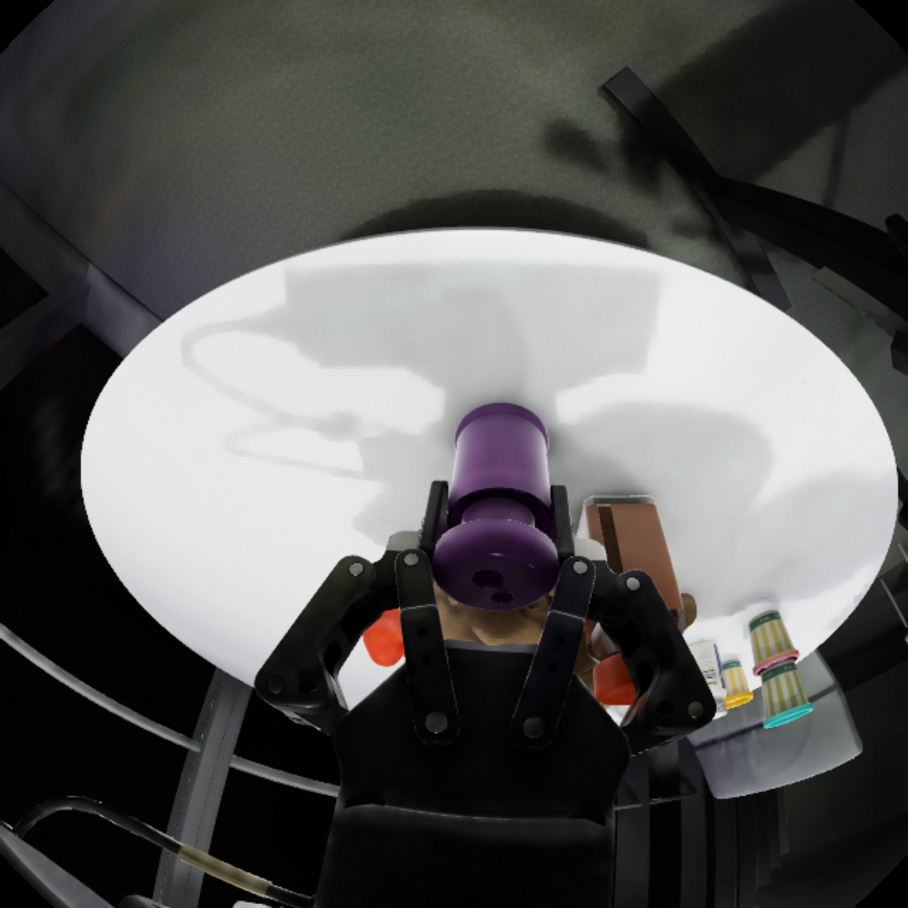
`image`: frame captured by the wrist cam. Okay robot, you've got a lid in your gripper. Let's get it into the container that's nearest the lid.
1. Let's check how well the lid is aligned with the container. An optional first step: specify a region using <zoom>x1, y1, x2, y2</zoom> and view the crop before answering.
<zoom>370, 410, 580, 620</zoom>
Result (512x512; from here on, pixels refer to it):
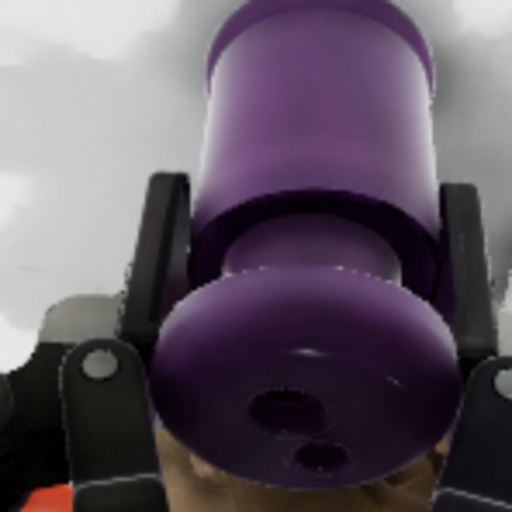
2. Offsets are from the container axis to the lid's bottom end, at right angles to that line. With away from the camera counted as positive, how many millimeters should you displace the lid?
1.9 mm
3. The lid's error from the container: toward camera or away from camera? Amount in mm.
Toward camera, 1.9 mm.
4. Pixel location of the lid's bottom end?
(311, 276)
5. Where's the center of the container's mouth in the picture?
(315, 278)
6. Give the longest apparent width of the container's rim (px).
238 px
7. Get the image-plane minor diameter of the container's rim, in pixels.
151 px
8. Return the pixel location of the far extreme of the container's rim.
(312, 347)
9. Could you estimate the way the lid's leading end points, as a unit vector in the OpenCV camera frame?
[0.12, -0.63, 0.77]
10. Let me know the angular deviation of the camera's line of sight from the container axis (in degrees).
51°
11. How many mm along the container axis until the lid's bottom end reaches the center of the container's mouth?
1.1 mm
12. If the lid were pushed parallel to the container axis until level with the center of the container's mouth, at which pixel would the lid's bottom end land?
(312, 270)
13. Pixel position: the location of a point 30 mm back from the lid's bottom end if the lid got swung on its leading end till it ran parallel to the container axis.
(305, 435)
